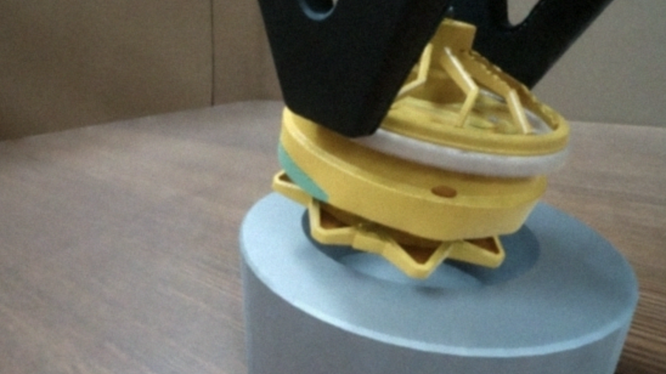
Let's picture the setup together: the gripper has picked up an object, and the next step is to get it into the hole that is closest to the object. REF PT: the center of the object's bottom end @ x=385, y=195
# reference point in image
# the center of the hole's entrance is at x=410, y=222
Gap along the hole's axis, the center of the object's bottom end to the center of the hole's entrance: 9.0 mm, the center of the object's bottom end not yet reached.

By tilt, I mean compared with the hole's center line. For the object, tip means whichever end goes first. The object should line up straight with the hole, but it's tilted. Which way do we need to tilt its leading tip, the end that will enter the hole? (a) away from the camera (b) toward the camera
b

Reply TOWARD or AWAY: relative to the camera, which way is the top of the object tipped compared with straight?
TOWARD

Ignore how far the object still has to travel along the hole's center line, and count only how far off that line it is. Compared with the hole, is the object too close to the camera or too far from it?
Too close

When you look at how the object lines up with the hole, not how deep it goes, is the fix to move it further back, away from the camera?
Yes

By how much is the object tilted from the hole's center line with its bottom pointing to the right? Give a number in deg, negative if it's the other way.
-13

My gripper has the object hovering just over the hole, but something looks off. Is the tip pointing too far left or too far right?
Too far left.

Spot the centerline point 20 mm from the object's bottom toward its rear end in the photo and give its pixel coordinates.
x=415, y=109

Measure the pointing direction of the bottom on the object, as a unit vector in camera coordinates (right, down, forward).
[-0.15, 0.86, 0.49]

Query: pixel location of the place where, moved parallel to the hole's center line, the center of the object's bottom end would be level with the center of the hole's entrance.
x=383, y=232
